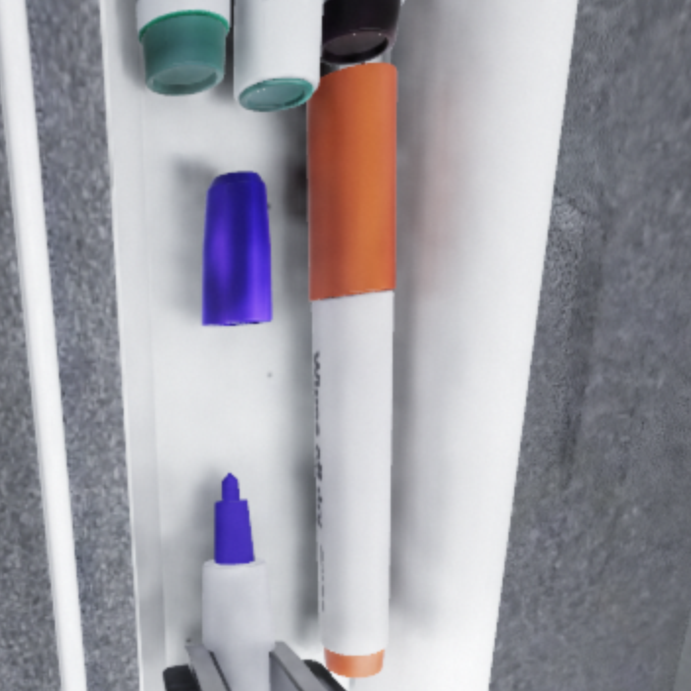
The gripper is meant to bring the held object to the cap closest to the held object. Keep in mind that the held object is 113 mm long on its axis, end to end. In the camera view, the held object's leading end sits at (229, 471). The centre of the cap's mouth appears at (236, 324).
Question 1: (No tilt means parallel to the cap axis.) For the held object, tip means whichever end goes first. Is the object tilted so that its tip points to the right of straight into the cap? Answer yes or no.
no
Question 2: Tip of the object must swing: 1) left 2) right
2
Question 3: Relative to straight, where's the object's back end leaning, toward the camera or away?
It's leaning toward the camera.
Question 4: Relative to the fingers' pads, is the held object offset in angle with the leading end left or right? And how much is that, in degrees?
0°
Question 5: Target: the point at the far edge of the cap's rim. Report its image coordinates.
(236, 325)
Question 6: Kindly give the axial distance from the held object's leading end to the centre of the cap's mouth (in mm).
33.2 mm
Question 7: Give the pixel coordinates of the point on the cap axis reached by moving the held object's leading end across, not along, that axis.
(237, 474)
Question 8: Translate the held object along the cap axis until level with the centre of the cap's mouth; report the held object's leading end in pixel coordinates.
(228, 325)
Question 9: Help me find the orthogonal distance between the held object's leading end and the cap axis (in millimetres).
4.4 mm
